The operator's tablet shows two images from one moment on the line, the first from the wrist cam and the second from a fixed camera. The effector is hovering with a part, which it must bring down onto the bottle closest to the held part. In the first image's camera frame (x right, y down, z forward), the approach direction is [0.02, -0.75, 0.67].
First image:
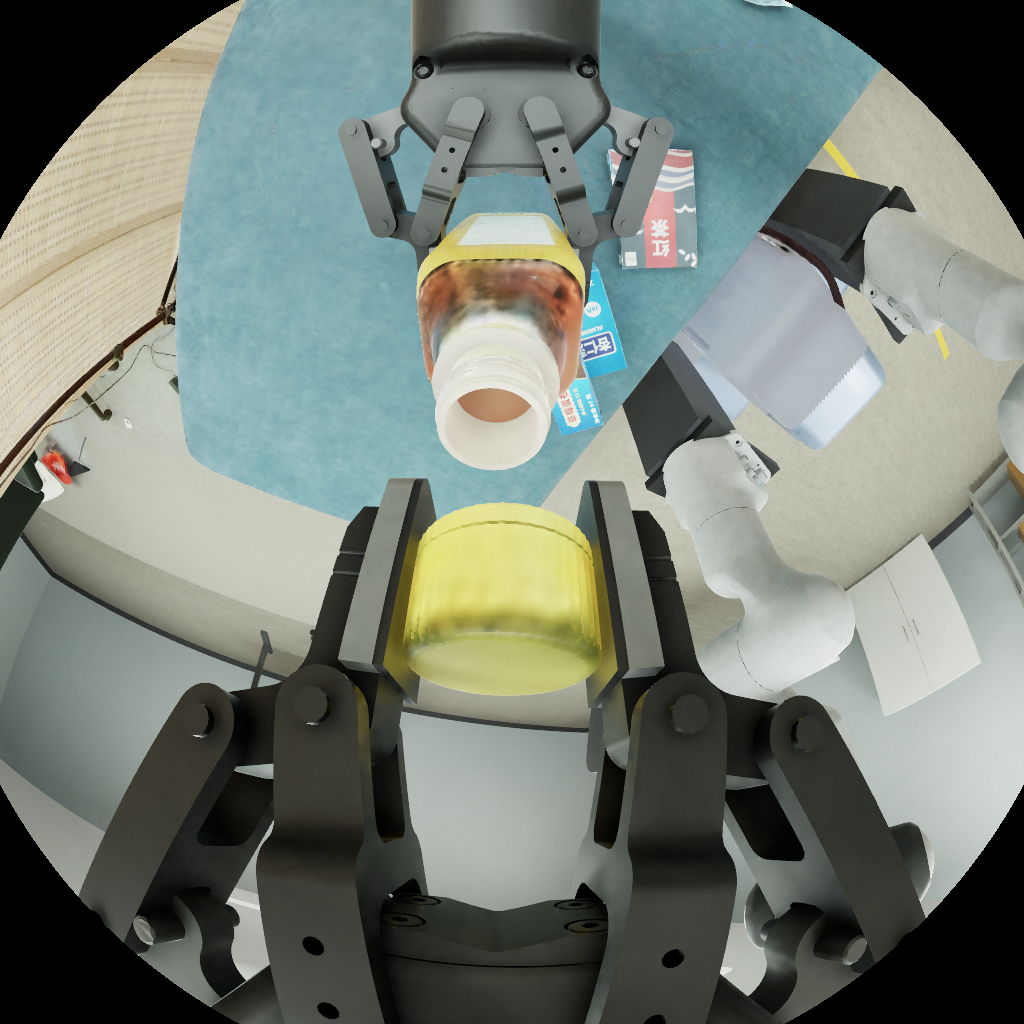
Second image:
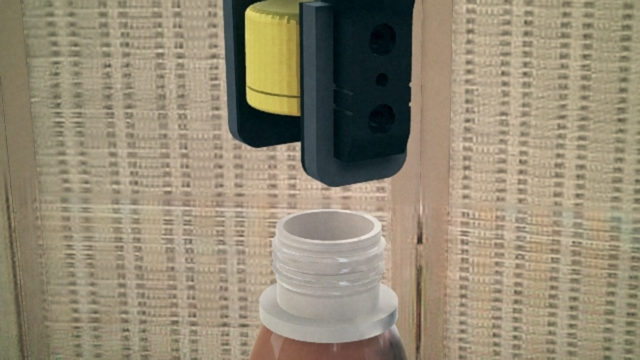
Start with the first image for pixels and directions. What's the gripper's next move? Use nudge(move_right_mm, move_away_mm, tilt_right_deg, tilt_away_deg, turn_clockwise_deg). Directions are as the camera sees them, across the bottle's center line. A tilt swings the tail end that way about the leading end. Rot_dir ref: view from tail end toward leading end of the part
nudge(-4.0, -5.0, 0, 0, 0)
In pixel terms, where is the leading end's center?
(504, 558)
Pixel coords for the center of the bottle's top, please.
(491, 429)
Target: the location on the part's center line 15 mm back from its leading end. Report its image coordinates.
(502, 635)
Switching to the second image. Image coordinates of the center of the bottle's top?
(328, 225)
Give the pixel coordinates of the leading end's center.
(316, 101)
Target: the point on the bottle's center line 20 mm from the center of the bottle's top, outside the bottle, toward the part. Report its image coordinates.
(328, 142)
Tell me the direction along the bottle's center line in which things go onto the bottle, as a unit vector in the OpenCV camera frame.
[0.00, 0.96, 0.28]
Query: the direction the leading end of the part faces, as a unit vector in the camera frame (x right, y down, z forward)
[0.01, 0.96, 0.29]
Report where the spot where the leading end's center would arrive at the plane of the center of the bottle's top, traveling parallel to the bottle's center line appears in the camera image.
(317, 233)
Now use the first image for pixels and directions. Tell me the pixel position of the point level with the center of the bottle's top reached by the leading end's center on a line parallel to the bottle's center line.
(508, 447)
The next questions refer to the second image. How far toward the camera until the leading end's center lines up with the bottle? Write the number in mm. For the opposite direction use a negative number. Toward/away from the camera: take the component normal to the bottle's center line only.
-5.8
